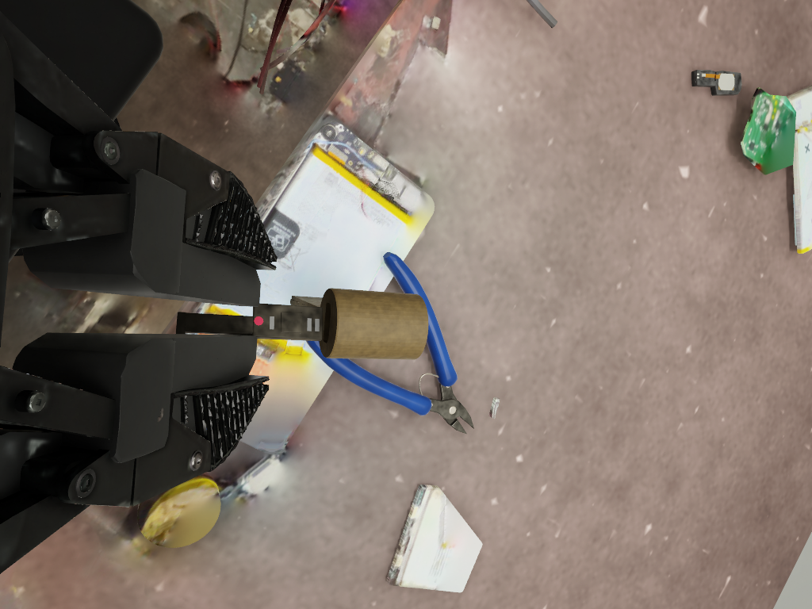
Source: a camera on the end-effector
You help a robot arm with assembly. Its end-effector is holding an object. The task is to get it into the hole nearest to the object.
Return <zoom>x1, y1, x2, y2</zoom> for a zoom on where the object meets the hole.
<zoom>200, 230, 370, 400</zoom>
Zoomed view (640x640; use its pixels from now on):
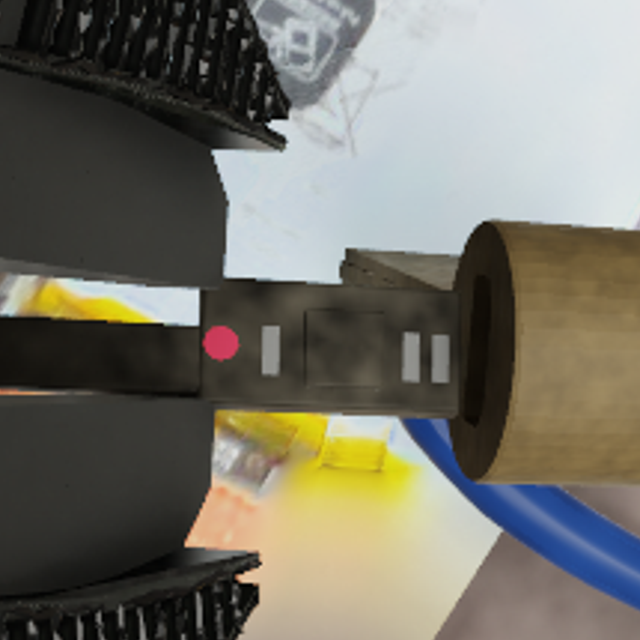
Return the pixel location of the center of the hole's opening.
[478, 350]
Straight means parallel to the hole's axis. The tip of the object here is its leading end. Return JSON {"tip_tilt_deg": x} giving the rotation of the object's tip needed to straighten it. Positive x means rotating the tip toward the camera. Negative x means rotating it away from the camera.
{"tip_tilt_deg": -4}
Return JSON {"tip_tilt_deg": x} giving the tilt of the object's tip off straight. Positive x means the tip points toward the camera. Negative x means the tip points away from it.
{"tip_tilt_deg": 4}
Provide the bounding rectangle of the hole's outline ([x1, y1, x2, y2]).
[463, 272, 491, 428]
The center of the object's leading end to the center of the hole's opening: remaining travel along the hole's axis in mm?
2.1 mm
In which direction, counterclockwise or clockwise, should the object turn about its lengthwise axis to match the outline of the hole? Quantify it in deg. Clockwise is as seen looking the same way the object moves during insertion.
Clockwise, 23°
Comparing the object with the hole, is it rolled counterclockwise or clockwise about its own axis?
Counterclockwise
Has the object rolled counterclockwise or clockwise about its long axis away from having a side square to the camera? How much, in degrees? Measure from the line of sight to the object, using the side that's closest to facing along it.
Counterclockwise, 14°
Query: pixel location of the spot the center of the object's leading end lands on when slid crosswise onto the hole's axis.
[458, 349]
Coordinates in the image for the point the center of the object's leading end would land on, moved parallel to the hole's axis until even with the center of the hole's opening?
[477, 355]
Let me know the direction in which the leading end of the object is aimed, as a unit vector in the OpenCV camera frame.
[0.94, 0.06, 0.34]
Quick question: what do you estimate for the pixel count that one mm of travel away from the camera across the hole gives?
2.6
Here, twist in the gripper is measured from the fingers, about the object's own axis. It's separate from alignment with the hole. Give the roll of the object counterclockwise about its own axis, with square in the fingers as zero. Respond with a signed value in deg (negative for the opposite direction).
14
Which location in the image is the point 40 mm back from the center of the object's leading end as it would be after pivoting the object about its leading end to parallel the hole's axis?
[50, 337]
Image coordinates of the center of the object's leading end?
[457, 355]
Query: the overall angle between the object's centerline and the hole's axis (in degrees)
4°
